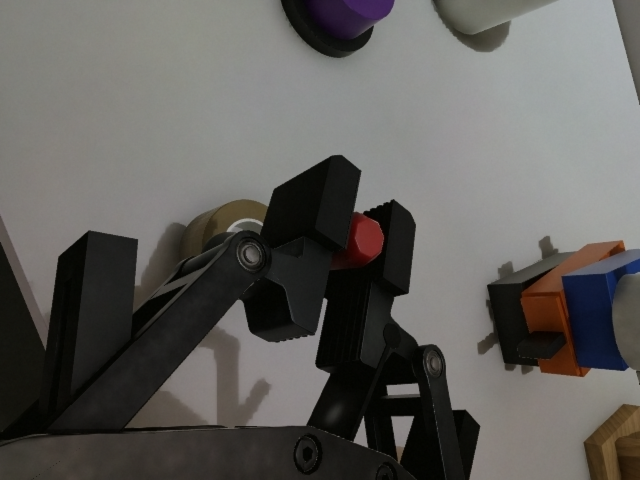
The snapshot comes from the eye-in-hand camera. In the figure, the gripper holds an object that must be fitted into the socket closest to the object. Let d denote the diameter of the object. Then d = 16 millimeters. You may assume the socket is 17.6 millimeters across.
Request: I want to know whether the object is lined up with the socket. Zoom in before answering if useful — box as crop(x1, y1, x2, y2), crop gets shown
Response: crop(90, 170, 310, 390)
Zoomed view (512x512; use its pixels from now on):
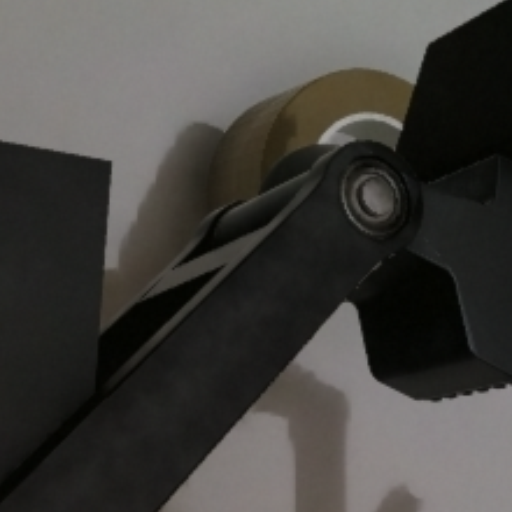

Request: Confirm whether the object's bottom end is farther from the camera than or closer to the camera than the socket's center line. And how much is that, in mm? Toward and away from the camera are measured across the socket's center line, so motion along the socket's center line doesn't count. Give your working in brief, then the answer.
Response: Leading end at (317, 210), socket at (373, 183)
Gap along the axis ≈ 8.1 mm
Pushed straight in, it lands at (289, 215)
Its miss has a component of 88.9 px closer to the camera
Scale that way ≈ 6.83 px/mm
Offset = 88.9 / 6.83 = 13.0 mm
=> 13.0 mm closer

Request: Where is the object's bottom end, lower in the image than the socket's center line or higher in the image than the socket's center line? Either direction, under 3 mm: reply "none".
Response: none

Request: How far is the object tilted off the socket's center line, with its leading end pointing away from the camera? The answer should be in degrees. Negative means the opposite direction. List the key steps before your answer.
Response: If it were straight, the object would be seen about 26° from end-on
It's seen about 26° from end-on
Its back end leans 26 - 26 = 0°
=> 0
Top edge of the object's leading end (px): (304, 146)
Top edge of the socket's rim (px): (360, 119)
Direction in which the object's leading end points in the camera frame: [-0.60, 0.11, 0.79]
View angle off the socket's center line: 29°
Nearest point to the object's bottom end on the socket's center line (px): (403, 176)
